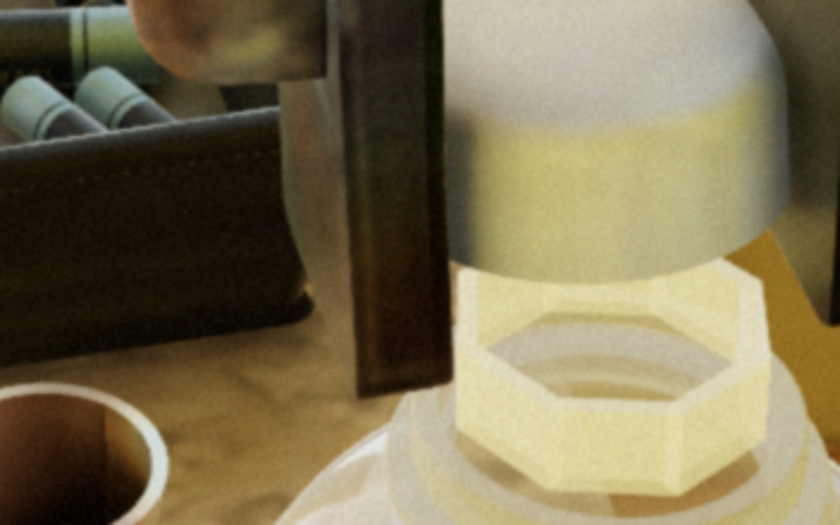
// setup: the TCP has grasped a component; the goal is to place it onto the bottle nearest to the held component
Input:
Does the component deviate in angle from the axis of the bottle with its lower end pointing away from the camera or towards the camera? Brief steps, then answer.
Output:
Lower end at (581, 175)
10 mm back along its center line: (576, 48)
If it were straight, that would be at (585, 54)
The difference has a component of 7.1 px away from the camera
At about 8.27 px/mm, that's 7.1 / 8.27 = 0.9 mm
Its top leans asin(0.9 / 10) = 5° that way, so its lower end points towards the camera
=> Towards
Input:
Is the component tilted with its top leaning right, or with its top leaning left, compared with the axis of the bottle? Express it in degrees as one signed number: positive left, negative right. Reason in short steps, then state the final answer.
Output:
Lower end at (581, 175)
10 mm back along its center line: (576, 48)
If it were straight, that would be at (585, 54)
The difference has a component of 8.9 px left
At about 15.26 px/mm, that's 8.9 / 15.26 = 0.6 mm
Its top leans asin(0.6 / 10) = 3° that way, so its lower end points right
=> 3
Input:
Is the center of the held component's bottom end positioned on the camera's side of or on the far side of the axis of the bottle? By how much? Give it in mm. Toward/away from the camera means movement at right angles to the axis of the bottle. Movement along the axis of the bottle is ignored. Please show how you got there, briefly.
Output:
Lower end at (581, 175), bottle at (610, 314)
Gap along the axis ≈ 13.0 mm
Pushed straight on, it lands at (575, 325)
Its miss has a component of 12.7 px towards the camera
Scale that way ≈ 8.82 px/mm
Offset = 12.7 / 8.82 = 1.4 mm
=> Camera's side, 1.4 mm
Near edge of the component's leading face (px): (574, 287)
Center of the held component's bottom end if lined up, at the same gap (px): (616, 165)
